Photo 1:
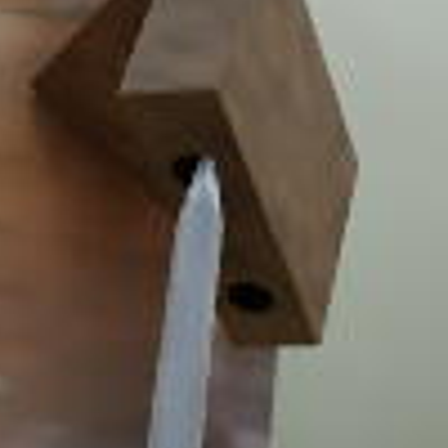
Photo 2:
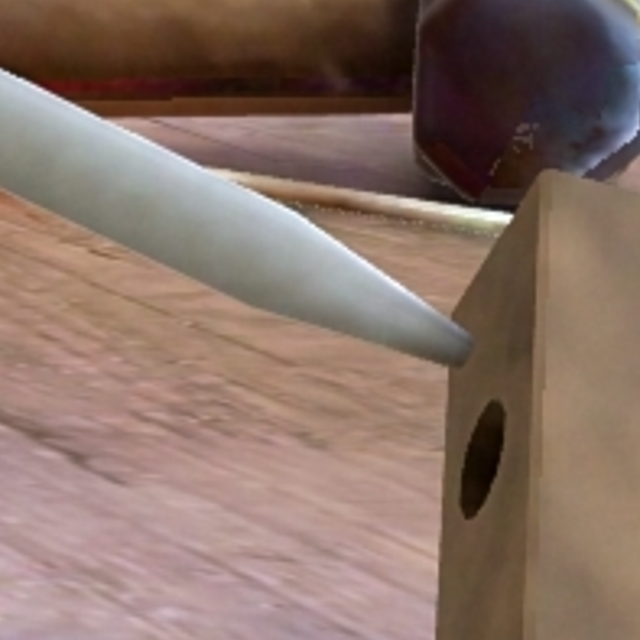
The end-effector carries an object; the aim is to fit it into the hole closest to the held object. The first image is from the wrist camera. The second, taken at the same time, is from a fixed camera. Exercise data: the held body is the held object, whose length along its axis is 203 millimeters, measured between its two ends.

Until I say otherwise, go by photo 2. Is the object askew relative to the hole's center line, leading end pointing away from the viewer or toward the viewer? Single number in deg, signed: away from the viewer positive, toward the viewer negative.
4

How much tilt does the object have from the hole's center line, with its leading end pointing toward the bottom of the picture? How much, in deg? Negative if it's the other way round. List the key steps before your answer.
Leading end at x=465, y=353
20 mm back along its center line: x=138, y=195
If it were straight, that would be at x=110, y=258
The difference has a component of 68.0 px toward the top of the picture
At about 19.2 px/mm, that's 68.0 / 19.2 = 3.5 mm
Its back end leans asin(3.5 / 20) = 10° that way, so its leading end points toward the bottom of the picture
So: 10

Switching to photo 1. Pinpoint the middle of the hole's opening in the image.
x=196, y=172

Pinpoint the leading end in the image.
x=207, y=163

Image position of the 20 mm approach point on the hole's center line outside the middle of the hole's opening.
x=160, y=286

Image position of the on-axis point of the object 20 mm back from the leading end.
x=192, y=267

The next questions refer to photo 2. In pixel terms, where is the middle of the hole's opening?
x=482, y=458

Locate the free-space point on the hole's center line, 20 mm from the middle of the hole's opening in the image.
x=130, y=367

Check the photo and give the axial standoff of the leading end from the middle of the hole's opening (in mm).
2.5

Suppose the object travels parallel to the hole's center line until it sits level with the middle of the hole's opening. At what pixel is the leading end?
x=508, y=364

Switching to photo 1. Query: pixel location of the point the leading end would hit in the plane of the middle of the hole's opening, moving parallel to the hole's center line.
x=211, y=150

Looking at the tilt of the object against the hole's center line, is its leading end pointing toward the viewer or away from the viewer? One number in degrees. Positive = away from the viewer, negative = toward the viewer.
9

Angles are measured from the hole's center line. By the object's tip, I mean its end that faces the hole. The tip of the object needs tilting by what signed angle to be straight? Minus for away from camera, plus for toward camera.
+9°
